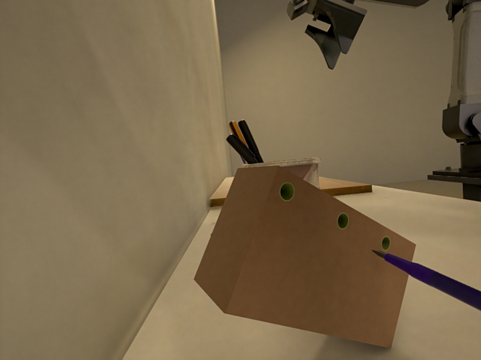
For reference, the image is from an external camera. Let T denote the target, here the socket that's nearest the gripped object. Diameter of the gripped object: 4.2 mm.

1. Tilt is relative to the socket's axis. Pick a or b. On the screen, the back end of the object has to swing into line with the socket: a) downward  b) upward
b
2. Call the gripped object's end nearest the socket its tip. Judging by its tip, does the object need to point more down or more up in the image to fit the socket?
down
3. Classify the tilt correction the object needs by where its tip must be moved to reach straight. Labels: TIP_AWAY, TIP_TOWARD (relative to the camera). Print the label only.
TIP_TOWARD
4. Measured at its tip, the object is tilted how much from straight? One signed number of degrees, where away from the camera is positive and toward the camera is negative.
+6°
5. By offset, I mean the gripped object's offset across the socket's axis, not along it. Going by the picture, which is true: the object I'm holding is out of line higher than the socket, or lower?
lower
